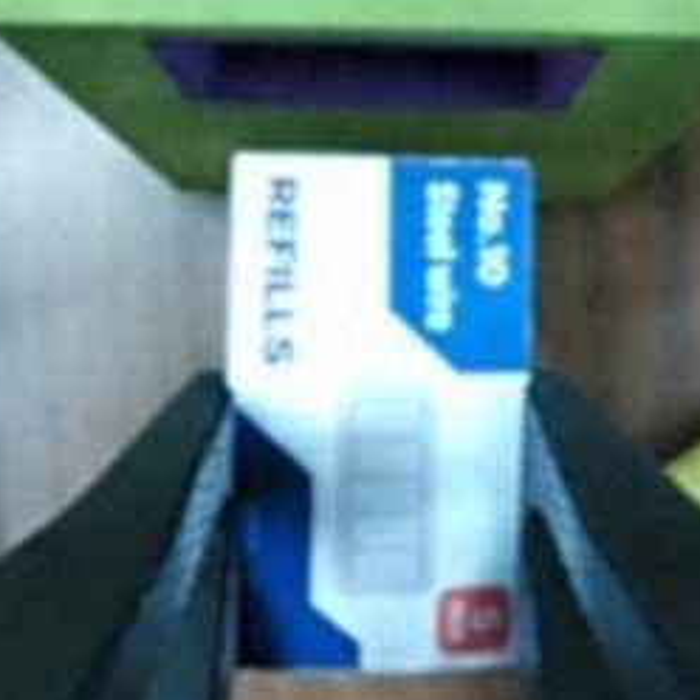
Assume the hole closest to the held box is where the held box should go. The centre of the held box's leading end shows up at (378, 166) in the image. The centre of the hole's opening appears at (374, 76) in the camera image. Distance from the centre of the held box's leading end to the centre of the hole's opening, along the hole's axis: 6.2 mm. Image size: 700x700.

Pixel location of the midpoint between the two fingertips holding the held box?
(377, 416)
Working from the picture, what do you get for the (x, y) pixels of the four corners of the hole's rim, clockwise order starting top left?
(175, 41), (572, 49), (539, 106), (213, 99)
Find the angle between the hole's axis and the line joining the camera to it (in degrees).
73
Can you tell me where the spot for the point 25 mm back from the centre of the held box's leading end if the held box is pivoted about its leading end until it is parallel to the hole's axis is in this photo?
(371, 402)
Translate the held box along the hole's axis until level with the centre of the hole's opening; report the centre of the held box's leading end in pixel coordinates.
(379, 110)
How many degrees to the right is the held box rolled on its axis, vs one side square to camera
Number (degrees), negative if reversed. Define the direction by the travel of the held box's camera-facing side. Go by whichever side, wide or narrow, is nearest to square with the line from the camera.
5
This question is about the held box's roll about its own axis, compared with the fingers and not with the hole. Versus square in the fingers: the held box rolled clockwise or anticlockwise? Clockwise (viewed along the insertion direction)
clockwise
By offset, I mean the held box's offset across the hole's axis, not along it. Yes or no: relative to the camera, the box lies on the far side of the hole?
Yes
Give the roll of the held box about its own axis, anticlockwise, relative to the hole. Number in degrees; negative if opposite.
-6
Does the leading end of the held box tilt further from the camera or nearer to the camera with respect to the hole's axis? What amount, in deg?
3° nearer
